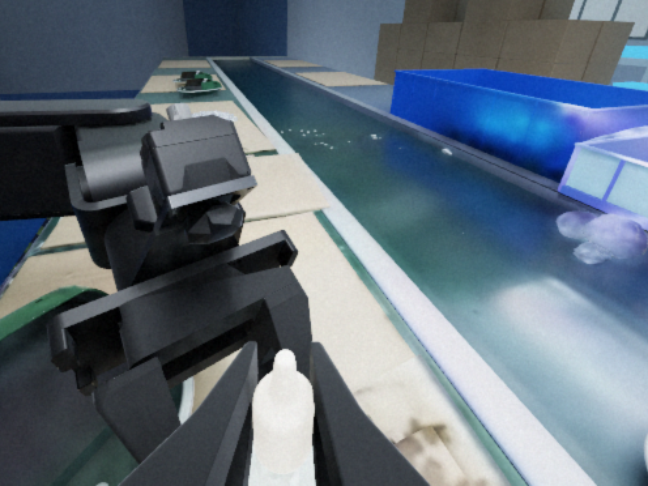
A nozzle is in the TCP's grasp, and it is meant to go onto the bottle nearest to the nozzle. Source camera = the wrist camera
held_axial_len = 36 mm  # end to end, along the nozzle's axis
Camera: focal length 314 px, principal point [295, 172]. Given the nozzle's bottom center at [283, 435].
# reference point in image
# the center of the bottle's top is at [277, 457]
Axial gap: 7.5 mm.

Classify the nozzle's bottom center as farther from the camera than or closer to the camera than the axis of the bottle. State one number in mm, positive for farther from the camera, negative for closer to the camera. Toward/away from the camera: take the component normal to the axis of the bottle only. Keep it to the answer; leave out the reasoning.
2

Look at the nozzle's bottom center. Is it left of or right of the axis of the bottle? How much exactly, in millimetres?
2 mm right

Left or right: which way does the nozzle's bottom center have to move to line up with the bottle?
Left

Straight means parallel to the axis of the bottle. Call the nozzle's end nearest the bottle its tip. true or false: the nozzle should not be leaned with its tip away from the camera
true

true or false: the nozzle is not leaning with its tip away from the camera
false

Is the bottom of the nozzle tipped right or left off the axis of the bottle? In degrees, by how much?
1° right
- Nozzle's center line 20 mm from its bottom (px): [282, 394]
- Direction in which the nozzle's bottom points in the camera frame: [0.00, 0.90, 0.44]
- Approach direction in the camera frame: [-0.02, 0.91, 0.41]
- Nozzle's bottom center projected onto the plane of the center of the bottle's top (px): [283, 449]
